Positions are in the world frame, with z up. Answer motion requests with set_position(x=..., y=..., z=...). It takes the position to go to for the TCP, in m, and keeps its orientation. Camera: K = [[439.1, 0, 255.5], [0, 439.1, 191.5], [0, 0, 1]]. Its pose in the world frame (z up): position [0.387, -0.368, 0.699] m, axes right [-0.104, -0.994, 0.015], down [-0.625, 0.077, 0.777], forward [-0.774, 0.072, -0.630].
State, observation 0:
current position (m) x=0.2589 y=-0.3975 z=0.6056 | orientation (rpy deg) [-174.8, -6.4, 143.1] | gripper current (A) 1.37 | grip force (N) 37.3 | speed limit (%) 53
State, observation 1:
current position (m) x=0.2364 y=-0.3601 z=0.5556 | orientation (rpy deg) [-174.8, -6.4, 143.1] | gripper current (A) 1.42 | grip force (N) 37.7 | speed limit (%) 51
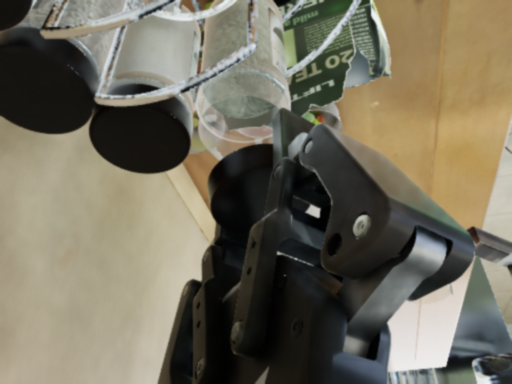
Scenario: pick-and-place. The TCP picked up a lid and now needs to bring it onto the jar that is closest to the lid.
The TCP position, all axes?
x=0.2364 y=-0.3601 z=0.5556
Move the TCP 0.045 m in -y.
set_position(x=0.2364, y=-0.4051, z=0.5556)
